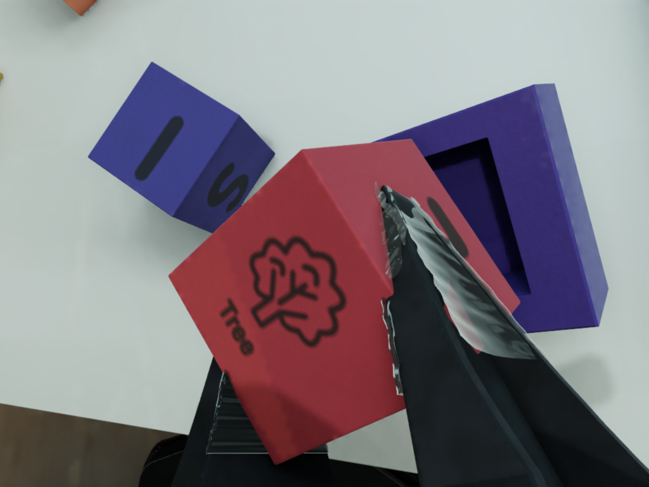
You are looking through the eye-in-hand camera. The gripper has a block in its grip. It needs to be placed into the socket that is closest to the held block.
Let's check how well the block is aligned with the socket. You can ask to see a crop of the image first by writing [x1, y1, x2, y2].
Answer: [220, 50, 600, 430]
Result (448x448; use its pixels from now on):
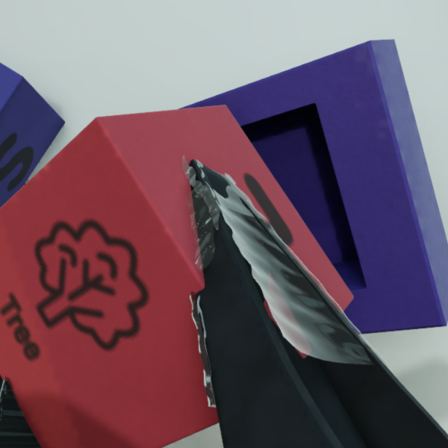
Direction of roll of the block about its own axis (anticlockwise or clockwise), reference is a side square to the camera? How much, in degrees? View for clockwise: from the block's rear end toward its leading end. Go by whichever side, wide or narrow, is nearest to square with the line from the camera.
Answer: 4° anticlockwise
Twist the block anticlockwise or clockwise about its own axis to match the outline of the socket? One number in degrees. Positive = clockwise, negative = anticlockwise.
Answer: 19
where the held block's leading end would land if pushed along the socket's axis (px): (254, 218)
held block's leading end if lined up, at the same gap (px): (201, 251)
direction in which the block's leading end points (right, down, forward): [0.54, -0.20, 0.82]
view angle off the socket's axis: 25°
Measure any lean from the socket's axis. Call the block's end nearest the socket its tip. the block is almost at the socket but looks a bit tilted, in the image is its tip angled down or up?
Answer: its tip is angled down.
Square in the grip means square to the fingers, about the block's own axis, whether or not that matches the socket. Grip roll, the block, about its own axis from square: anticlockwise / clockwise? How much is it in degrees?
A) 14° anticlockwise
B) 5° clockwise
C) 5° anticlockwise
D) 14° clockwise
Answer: C
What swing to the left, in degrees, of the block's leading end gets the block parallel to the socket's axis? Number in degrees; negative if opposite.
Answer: 1
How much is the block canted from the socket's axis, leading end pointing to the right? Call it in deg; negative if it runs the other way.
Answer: 1
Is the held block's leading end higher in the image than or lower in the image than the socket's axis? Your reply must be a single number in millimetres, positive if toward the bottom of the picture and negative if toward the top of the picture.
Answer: 0
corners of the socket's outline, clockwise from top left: (152, 154), (315, 102), (367, 288), (200, 310)
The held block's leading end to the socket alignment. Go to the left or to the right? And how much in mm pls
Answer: 1 mm left
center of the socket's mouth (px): (252, 216)
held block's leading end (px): (203, 253)
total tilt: 3°
